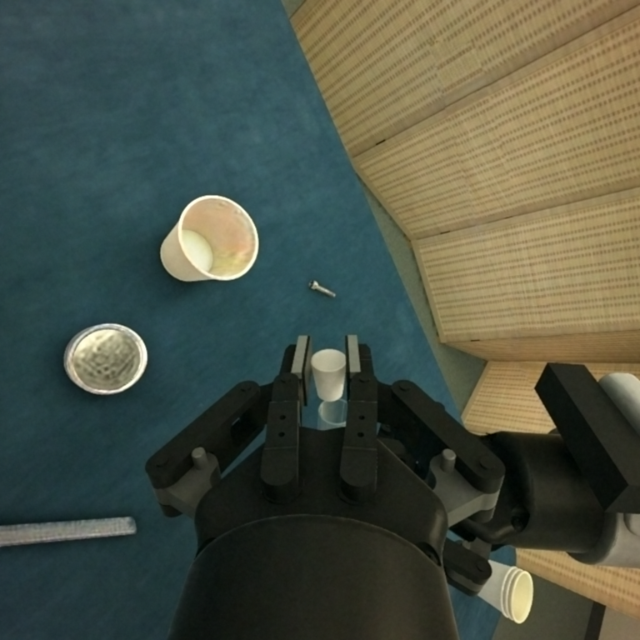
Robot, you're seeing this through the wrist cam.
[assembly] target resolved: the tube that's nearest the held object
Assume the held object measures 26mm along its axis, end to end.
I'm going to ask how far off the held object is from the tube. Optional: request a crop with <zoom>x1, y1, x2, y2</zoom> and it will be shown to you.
<zoom>290, 330, 390, 430</zoom>
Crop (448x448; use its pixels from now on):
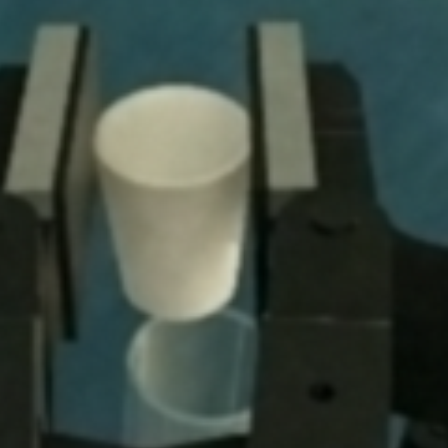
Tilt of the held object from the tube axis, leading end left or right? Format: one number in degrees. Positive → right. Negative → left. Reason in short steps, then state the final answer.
Leading end at (179, 283)
20 mm back along its center line: (175, 170)
If it were straight, that would be at (189, 175)
The difference has a component of 14.4 px left
At about 7.69 px/mm, that's 14.4 / 7.69 = 1.9 mm
Its rear end leans asin(1.9 / 20) = 5° that way, so its leading end points right
Final answer: 5
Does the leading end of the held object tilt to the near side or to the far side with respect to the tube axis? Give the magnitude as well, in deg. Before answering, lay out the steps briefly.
If it were straight, the held object would be seen about 44° from end-on
It's seen about 47° from end-on
Its rear end leans 47 - 44 = 3° to the far side, so its leading end points to the near side
Final answer: Near side, 3°
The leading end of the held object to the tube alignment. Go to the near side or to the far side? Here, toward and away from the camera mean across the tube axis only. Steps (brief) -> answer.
Leading end at (179, 283), tube at (205, 359)
Gap along the axis ≈ 5.8 mm
Pushed straight in, it lands at (176, 312)
Its miss has a component of 43.5 px to the far side
Scale that way ≈ 5.54 px/mm
Offset = 43.5 / 5.54 = 7.9 mm
Final answer: Near side
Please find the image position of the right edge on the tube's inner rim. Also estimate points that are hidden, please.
(275, 367)
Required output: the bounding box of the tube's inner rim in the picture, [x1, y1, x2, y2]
[136, 308, 274, 414]
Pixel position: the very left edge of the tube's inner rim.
(136, 352)
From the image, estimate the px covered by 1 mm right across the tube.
7.4
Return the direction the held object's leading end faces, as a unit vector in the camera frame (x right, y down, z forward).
[0.04, 0.84, 0.54]
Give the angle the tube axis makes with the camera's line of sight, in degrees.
42°
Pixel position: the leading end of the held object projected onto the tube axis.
(208, 330)
